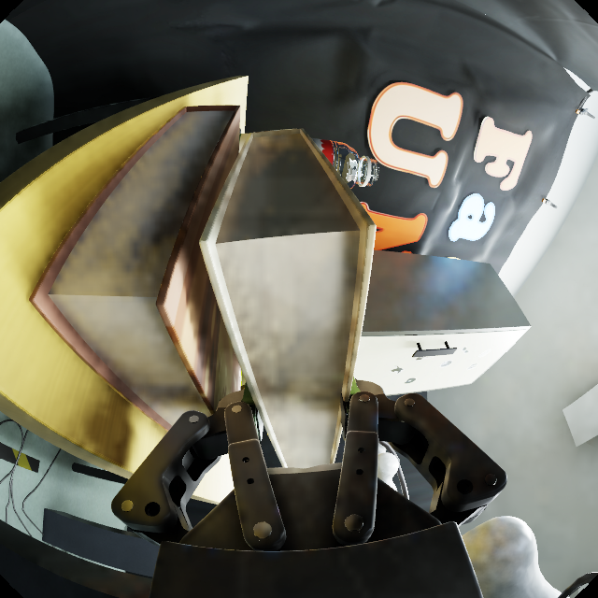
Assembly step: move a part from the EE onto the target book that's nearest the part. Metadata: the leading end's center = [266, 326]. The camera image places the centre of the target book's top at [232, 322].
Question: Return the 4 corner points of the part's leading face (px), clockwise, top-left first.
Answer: [249, 132], [278, 341], [287, 478], [197, 241]
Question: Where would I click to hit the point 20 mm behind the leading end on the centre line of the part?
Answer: [293, 323]
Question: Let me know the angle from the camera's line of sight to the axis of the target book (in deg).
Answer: 85
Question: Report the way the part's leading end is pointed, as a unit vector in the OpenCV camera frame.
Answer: [-0.99, 0.10, -0.03]
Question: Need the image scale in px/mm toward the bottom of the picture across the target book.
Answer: 1.3
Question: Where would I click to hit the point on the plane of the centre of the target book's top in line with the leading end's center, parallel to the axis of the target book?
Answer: [230, 325]
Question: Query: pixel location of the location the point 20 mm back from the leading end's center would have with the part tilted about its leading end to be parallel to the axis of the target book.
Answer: [293, 326]
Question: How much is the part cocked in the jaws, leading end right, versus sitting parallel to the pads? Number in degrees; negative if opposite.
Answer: -88
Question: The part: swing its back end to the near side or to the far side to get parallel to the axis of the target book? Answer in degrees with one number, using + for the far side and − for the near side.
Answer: 7
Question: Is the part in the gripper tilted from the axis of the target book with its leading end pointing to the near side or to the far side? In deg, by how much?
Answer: 7° to the far side
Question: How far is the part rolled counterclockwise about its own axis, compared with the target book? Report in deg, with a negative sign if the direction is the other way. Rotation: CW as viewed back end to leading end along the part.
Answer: -10
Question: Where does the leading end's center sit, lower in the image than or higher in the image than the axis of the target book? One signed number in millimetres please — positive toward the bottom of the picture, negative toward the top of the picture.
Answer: 2.3
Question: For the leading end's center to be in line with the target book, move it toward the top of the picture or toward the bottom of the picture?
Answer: up
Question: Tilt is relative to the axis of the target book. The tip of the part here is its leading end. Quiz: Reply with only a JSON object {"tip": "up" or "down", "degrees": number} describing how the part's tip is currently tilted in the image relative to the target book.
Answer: {"tip": "down", "degrees": 6}
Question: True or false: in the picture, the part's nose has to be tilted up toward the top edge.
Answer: True
